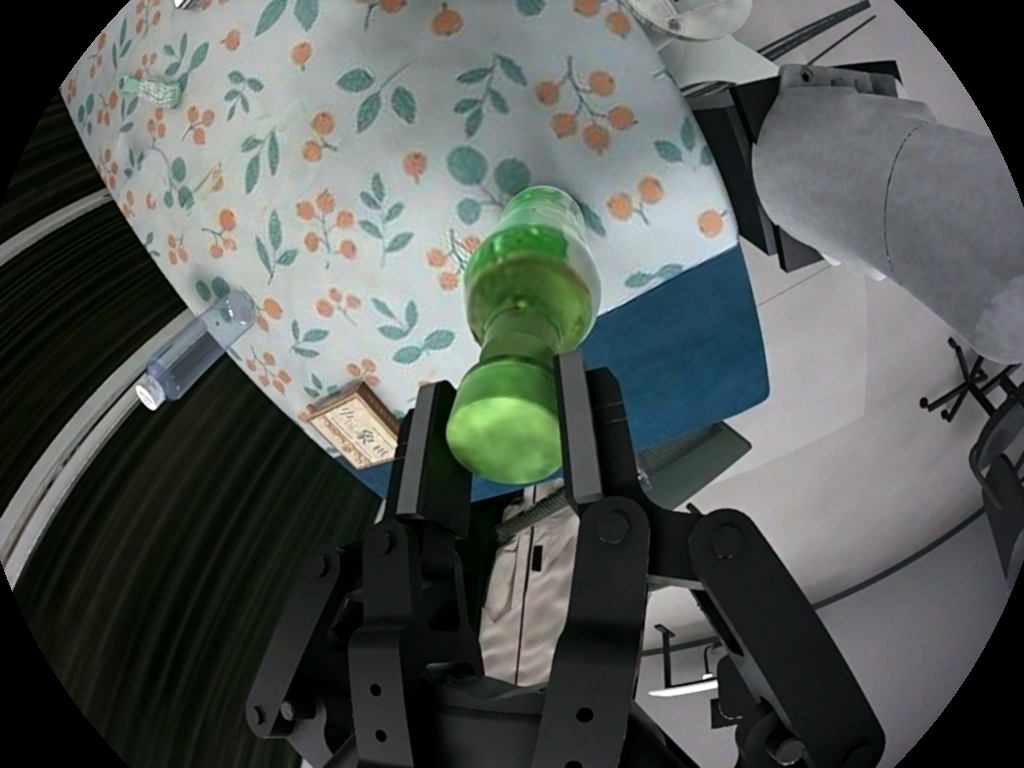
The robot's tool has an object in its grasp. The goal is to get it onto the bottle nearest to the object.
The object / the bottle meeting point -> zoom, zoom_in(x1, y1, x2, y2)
zoom_in(410, 280, 640, 510)
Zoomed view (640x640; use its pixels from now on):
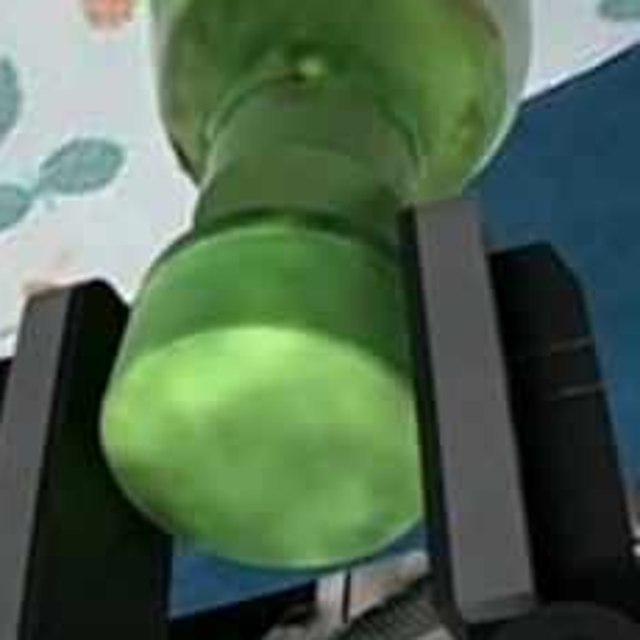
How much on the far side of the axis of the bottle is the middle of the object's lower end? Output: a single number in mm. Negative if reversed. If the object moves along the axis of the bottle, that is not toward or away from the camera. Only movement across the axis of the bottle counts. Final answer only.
-3.5
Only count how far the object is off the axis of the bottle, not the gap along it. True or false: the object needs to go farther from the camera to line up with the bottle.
True
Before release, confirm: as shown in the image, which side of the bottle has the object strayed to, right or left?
Right
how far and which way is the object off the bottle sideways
0.6 mm right
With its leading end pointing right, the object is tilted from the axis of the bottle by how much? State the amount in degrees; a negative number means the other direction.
0
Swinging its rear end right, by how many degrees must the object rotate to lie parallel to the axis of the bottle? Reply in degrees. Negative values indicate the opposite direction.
0
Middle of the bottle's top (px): (299, 242)
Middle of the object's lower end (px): (289, 338)
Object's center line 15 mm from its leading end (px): (271, 449)
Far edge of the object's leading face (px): (271, 446)
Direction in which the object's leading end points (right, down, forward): [0.11, -0.60, 0.80]
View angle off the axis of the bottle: 36 degrees
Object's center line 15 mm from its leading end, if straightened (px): (271, 452)
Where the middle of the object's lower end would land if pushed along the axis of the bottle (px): (309, 218)
